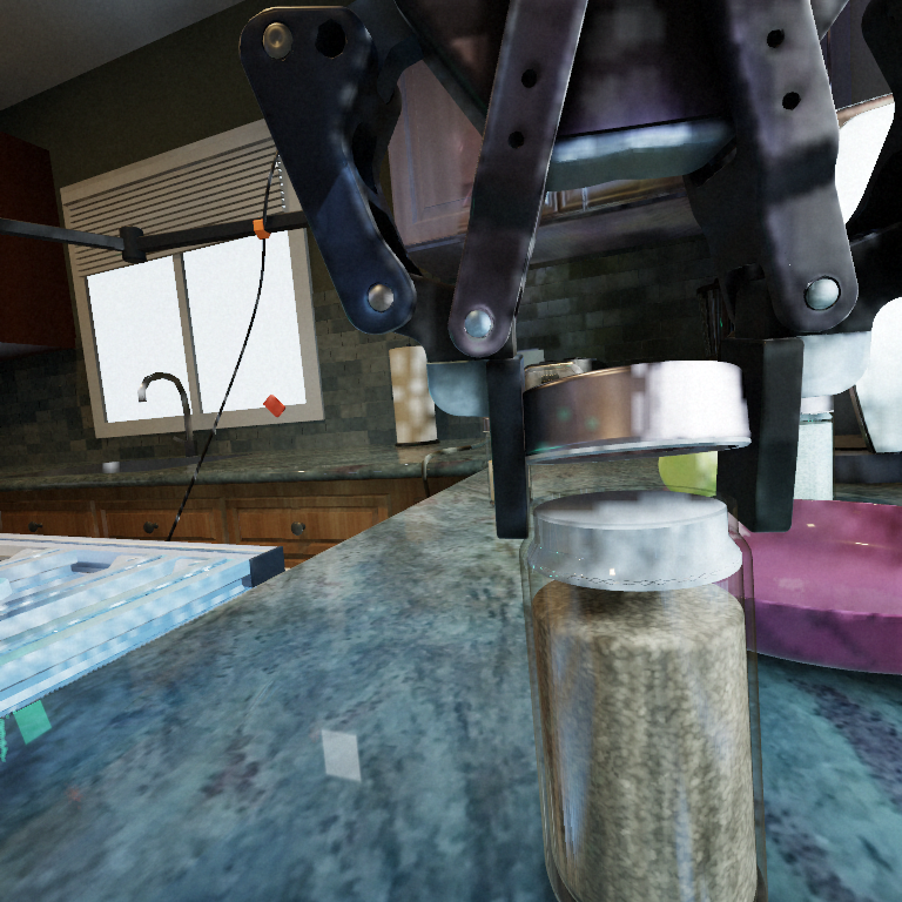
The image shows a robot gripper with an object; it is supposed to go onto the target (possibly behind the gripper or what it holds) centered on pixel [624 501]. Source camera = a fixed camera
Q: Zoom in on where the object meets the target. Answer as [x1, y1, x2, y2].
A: [410, 190, 850, 630]
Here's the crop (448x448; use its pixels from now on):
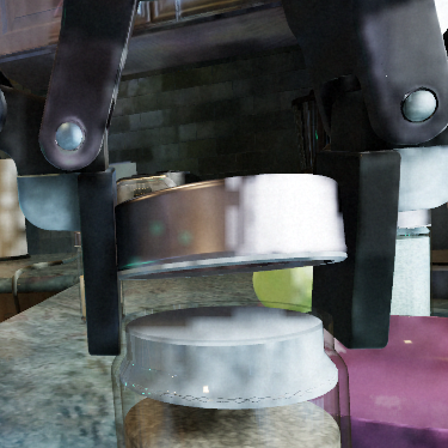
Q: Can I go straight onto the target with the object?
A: Not yet. Swing the object's tail end 2° right and 9° closer to the camera, pivoting on its bottom. Shift the object 1 mm left and 5 mm closer to the camera. Then push it straight on.
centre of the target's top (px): (218, 317)
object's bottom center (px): (223, 271)
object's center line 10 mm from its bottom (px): (218, 222)
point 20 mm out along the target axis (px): (212, 216)
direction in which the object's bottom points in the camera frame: [0.07, 0.99, -0.08]
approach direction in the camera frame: [0.08, 0.99, 0.09]
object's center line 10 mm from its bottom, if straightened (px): (220, 222)
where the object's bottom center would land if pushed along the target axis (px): (225, 311)
